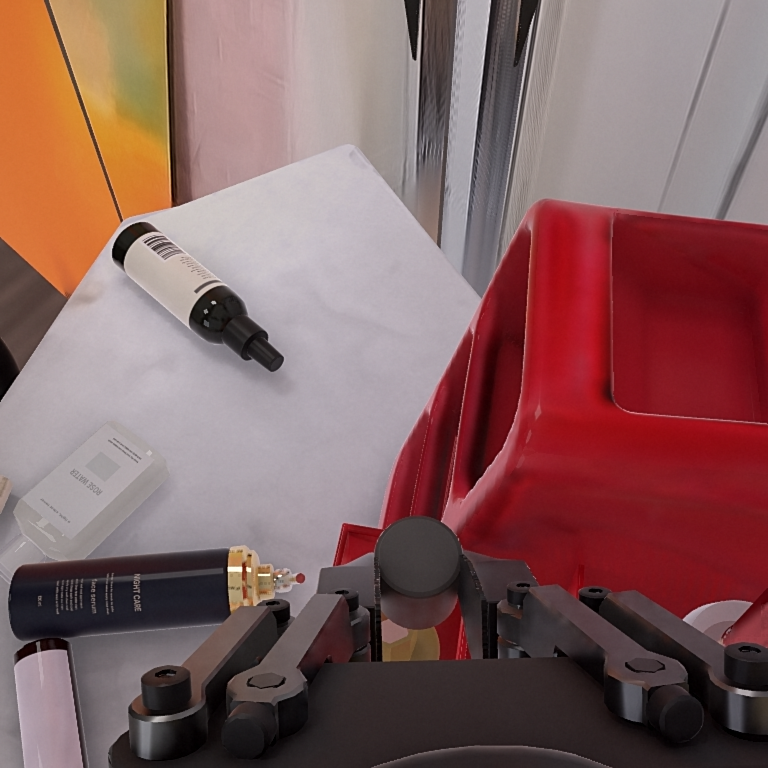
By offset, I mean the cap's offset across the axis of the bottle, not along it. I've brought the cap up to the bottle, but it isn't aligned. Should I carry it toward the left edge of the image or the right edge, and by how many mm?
The left edge, 7.5 mm
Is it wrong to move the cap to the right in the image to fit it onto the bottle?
Yes
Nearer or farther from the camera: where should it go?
farther
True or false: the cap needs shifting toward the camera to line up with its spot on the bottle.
False
